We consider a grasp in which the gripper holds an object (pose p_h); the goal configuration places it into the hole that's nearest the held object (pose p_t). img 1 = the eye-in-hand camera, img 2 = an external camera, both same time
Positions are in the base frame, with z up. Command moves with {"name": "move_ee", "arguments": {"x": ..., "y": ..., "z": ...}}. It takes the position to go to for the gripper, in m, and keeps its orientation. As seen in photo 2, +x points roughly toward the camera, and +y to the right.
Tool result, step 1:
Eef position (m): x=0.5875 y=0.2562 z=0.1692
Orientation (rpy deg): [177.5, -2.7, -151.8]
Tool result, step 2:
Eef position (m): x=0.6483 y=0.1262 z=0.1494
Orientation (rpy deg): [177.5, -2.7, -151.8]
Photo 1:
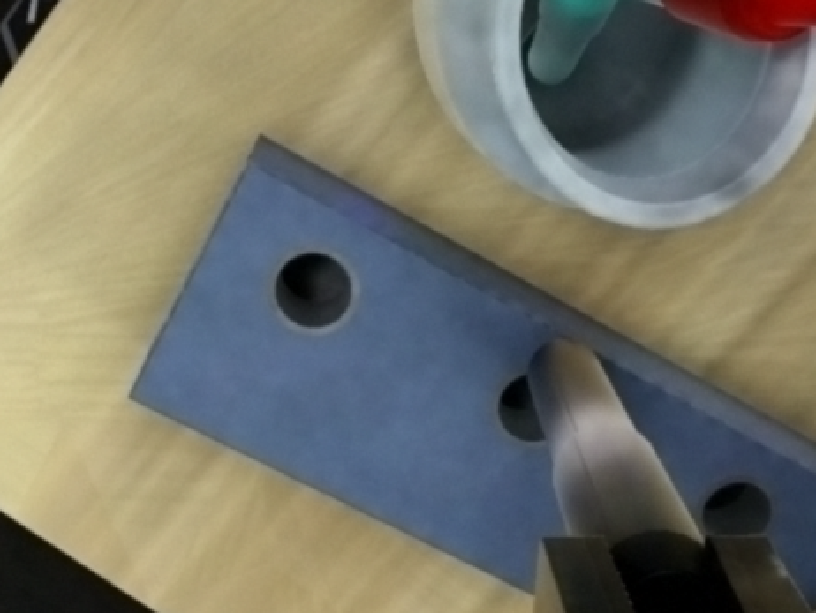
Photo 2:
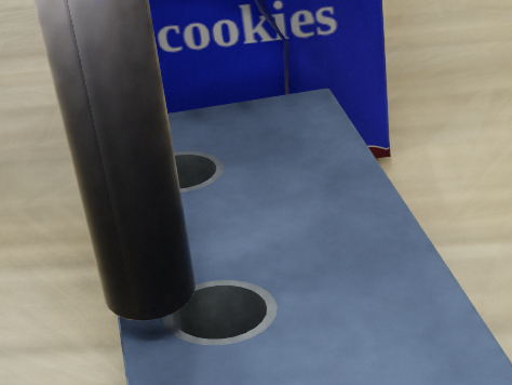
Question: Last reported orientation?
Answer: [177.5, -2.7, -151.8]

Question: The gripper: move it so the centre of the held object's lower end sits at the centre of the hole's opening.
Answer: {"name": "move_ee", "arguments": {"x": 0.6478, "y": 0.1370, "z": 0.1434}}
